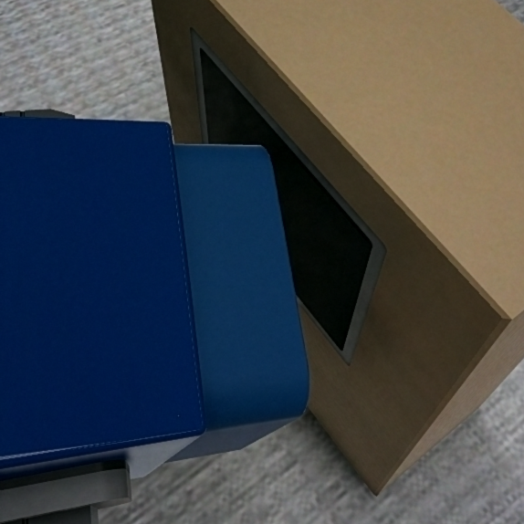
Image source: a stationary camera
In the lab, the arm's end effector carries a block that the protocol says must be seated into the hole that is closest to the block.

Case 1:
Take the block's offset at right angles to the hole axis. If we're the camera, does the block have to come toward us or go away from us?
away from us
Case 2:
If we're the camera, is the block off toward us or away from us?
toward us
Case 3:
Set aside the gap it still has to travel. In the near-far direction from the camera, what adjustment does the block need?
Move it farther from the camera.
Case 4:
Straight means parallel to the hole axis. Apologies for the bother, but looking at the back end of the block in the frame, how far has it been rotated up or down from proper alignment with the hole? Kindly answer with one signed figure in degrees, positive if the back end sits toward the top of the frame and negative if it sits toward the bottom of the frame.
+28°
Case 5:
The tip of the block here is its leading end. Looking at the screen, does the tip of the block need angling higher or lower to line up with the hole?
Higher
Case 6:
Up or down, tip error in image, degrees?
Down 28°
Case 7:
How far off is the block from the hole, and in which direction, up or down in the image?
15.6 mm down
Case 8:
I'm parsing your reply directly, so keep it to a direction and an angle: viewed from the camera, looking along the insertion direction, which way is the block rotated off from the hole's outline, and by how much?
clockwise 11°
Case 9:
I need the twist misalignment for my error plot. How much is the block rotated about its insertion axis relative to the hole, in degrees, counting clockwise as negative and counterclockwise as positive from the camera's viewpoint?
-11°
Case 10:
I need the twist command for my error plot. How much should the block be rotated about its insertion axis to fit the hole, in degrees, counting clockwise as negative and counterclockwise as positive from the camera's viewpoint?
11°
